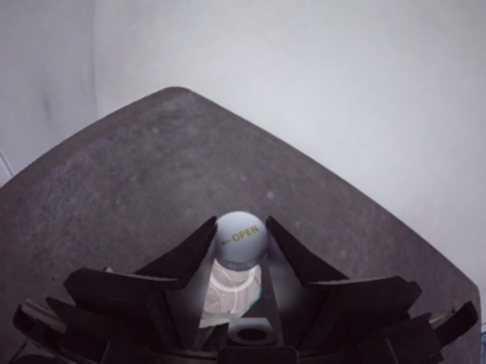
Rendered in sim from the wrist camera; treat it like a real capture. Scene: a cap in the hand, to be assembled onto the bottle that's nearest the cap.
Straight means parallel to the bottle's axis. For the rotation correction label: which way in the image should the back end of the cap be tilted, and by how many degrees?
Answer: Right, 13°

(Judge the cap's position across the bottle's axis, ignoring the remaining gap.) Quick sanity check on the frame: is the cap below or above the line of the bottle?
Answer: Above

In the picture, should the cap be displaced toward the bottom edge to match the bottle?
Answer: Yes

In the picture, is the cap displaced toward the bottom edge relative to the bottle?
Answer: No
